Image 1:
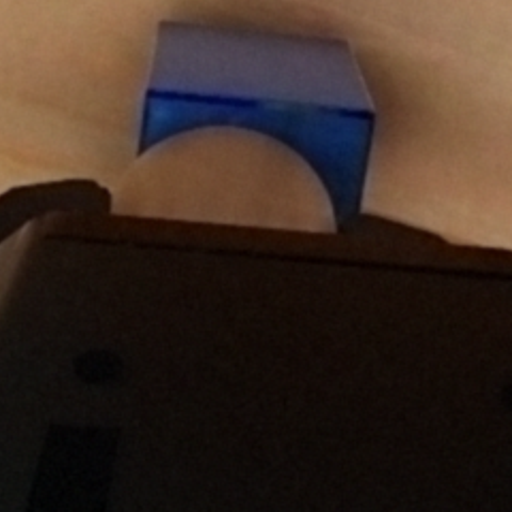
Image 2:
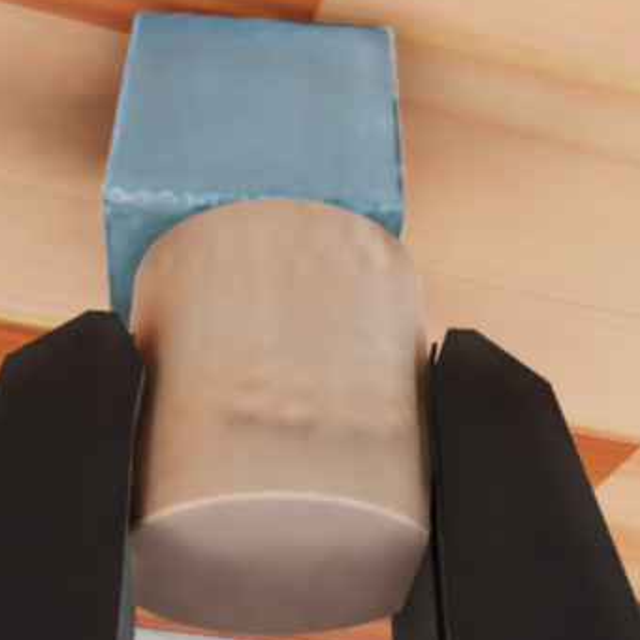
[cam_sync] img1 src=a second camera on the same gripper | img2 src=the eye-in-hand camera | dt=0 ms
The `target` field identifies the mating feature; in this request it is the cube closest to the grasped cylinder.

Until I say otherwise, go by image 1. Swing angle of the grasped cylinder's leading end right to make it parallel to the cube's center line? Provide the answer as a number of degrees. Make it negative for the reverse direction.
-1
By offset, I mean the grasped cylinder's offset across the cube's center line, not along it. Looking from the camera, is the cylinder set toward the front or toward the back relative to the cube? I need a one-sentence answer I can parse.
It is set toward the back.
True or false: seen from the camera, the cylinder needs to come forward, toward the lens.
True
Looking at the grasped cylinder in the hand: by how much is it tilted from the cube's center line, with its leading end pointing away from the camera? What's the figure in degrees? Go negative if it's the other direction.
+1
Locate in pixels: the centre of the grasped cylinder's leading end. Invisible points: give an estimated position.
(219, 233)
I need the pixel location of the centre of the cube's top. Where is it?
(246, 213)
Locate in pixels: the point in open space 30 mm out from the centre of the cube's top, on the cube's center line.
(252, 362)
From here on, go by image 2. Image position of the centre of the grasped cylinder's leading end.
(278, 288)
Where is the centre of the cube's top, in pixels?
(247, 299)
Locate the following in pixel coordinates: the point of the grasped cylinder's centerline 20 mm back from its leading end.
(276, 464)
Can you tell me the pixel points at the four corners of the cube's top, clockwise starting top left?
(97, 192), (408, 210), (368, 386), (111, 374)
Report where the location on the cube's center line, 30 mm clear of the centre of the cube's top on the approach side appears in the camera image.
(233, 574)
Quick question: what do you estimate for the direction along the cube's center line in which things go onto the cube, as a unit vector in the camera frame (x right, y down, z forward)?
[-0.01, -0.75, 0.66]
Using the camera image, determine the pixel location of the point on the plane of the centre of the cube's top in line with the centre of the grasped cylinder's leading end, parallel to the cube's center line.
(278, 284)
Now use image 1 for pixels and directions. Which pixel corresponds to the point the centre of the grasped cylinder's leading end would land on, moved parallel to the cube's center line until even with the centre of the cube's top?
(219, 231)
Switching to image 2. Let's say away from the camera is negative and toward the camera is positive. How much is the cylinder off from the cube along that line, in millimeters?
+2.6 mm
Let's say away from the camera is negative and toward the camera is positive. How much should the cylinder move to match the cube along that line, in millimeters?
-2.6 mm
